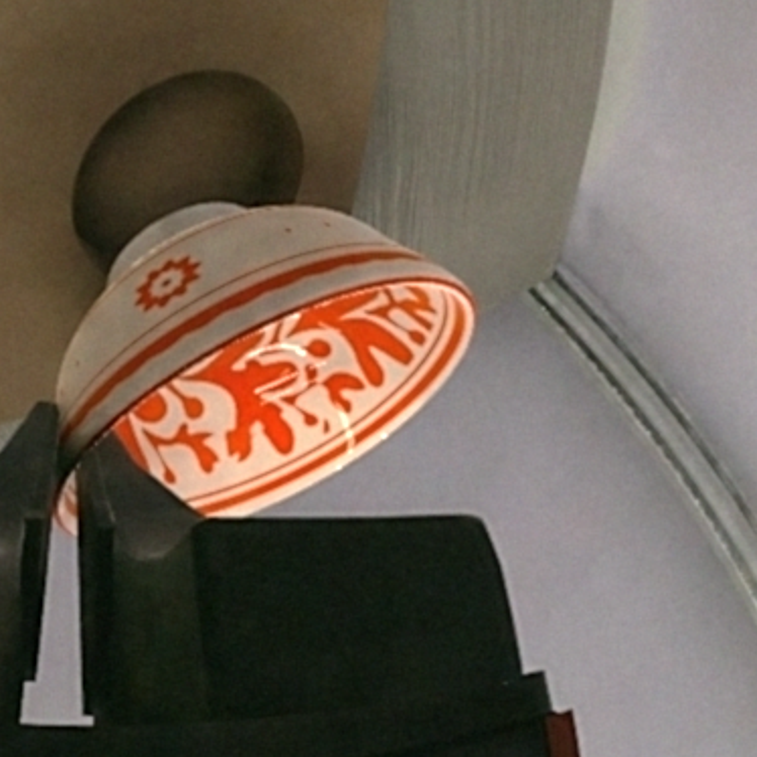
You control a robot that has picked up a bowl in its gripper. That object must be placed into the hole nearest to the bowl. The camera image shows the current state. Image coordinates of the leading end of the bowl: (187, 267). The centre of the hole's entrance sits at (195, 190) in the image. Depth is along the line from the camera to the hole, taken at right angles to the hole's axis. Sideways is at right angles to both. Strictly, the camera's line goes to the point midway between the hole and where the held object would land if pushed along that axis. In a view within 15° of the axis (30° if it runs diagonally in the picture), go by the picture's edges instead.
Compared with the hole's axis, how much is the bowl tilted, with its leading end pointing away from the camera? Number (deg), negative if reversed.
-8

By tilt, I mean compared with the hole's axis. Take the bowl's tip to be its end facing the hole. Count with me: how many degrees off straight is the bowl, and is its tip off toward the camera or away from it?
8 degrees, toward the camera.

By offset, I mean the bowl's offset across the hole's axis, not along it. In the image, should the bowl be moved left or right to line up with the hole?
Right

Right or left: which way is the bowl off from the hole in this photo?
It's off to the left.

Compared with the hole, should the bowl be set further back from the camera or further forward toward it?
Further forward
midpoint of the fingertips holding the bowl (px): (66, 400)
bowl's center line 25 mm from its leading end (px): (223, 333)
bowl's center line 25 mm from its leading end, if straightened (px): (224, 323)
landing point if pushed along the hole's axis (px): (178, 255)
